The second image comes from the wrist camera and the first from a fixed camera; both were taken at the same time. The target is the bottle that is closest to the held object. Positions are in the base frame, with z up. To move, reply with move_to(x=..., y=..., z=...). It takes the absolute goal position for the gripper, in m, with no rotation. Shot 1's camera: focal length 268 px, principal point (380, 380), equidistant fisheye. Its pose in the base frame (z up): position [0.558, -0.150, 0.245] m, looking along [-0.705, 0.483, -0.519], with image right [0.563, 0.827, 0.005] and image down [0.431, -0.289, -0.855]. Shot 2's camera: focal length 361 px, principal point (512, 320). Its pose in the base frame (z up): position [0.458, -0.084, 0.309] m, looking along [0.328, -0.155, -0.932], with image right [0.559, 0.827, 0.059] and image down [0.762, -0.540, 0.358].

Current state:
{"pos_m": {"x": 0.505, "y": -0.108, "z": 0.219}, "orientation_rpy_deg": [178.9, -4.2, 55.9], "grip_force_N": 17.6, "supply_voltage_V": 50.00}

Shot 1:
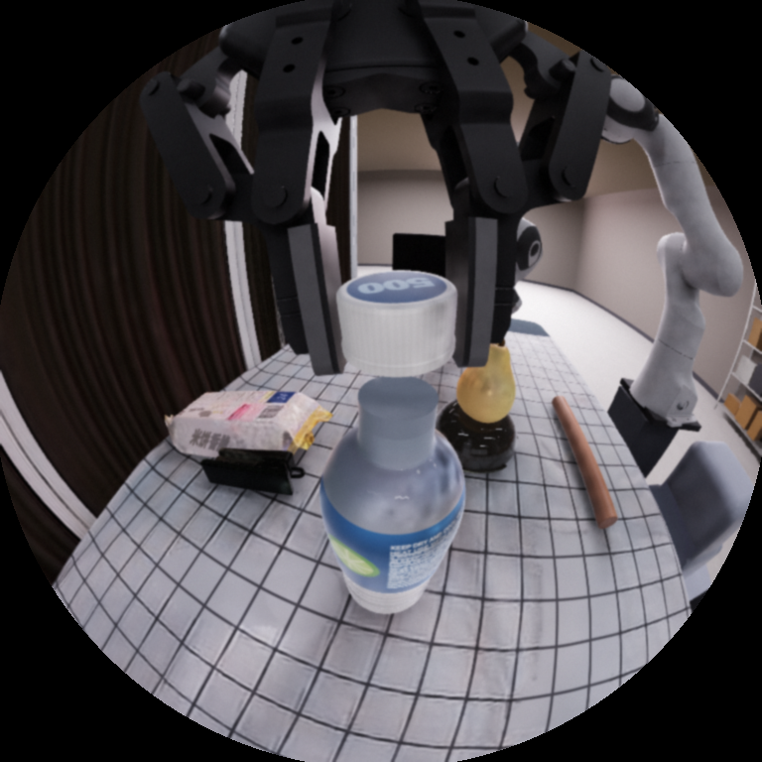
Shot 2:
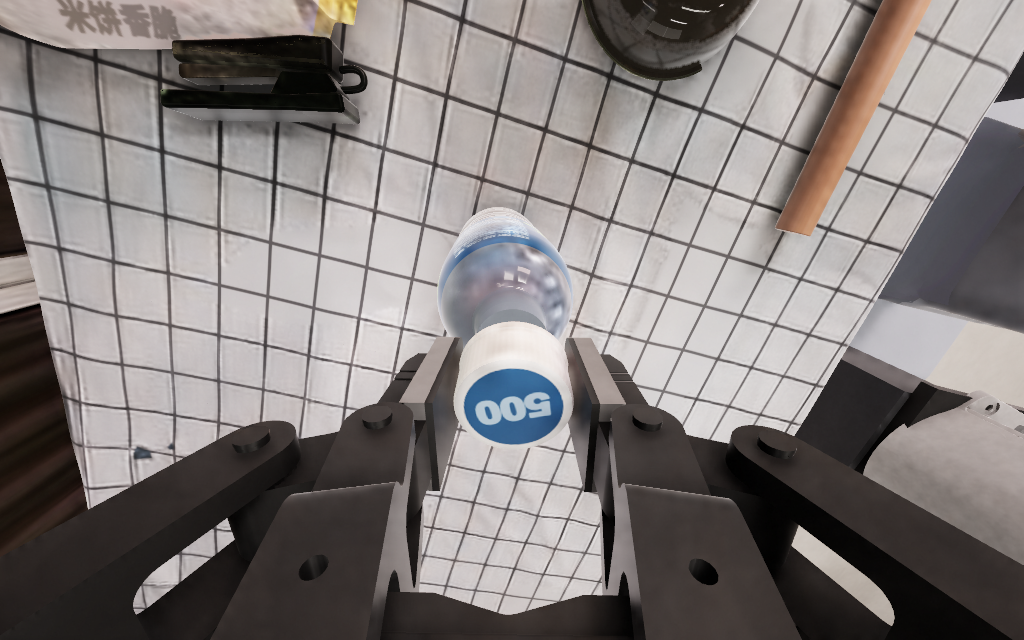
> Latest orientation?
[178.9, -4.2, 55.9]
